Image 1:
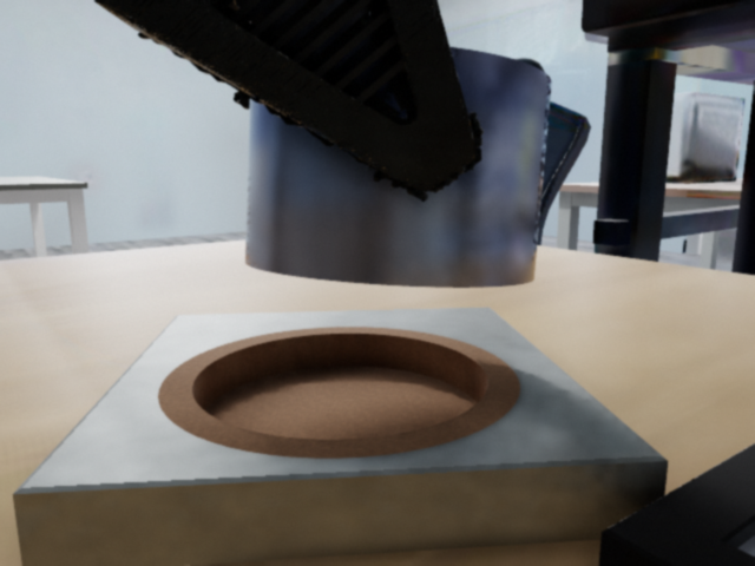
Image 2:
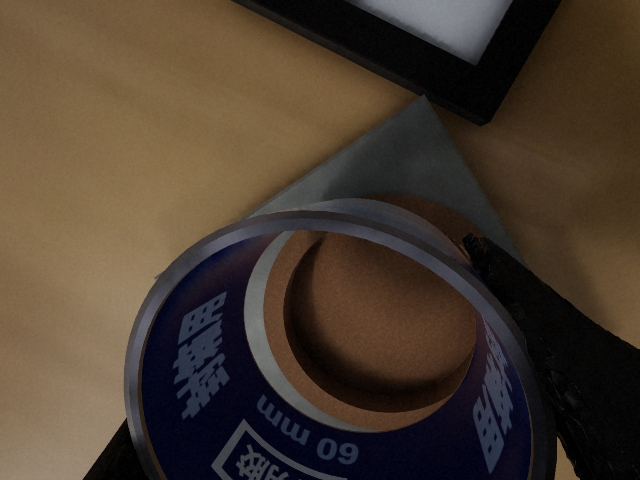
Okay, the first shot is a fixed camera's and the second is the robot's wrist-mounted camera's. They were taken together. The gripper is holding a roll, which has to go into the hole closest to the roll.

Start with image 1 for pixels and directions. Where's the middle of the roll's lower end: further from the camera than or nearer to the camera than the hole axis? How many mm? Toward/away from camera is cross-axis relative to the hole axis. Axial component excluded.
6 mm further

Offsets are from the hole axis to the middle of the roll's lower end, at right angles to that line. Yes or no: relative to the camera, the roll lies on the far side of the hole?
Yes

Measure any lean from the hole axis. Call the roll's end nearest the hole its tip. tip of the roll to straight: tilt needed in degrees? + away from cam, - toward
+4°

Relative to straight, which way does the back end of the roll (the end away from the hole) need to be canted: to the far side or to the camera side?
Camera side

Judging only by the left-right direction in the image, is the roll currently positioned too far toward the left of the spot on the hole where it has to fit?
No

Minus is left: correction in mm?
-14 mm

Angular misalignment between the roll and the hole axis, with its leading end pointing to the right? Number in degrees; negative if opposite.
-3
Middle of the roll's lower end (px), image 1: (389, 267)
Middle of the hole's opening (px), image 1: (342, 373)
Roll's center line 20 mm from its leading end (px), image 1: (393, 199)
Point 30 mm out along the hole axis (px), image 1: (340, 274)
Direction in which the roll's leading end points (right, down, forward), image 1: [-0.06, 0.99, 0.12]
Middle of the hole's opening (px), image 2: (384, 319)
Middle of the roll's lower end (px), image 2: (351, 325)
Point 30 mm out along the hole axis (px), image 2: (387, 353)
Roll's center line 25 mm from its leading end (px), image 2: (337, 360)
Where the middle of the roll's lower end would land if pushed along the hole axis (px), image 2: (355, 295)
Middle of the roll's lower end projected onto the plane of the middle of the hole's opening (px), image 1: (389, 366)
